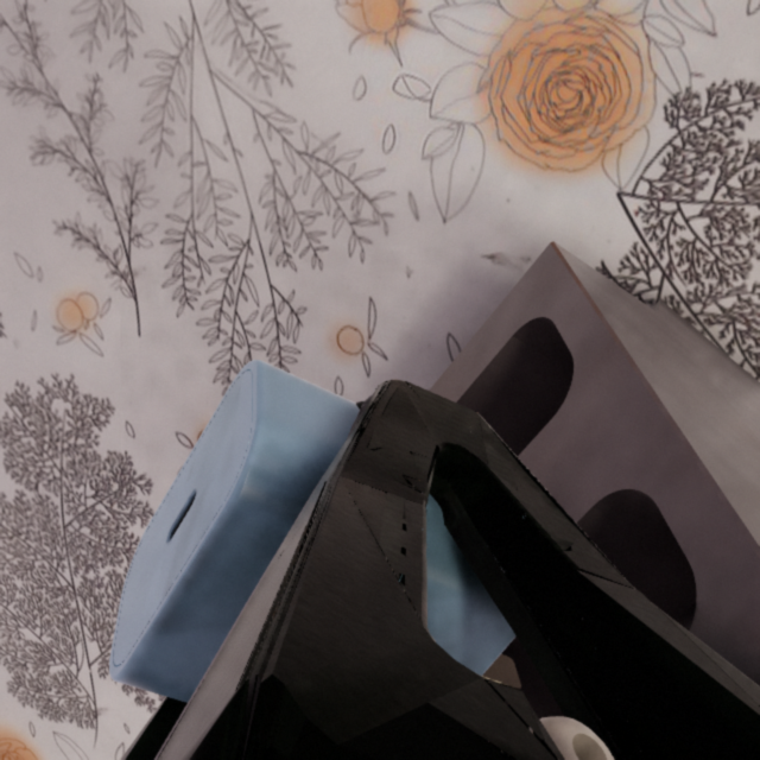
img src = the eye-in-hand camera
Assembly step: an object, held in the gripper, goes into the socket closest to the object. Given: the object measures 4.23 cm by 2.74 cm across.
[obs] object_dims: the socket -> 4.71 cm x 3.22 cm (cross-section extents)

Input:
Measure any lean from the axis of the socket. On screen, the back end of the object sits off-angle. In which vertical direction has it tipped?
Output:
Down

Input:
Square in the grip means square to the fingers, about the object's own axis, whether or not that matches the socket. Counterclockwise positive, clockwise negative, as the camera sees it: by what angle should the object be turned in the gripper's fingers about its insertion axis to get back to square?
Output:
-5°

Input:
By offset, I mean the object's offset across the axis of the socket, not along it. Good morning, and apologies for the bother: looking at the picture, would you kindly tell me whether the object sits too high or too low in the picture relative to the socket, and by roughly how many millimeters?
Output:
Too low, by 3.0 mm

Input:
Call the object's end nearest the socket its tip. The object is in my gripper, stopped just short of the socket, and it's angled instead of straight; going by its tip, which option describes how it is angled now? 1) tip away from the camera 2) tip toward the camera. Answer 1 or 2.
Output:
2

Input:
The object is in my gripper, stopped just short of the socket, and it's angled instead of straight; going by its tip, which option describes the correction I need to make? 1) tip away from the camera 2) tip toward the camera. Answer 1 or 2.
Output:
1

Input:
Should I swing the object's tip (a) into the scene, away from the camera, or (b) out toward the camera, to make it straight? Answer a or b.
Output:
a
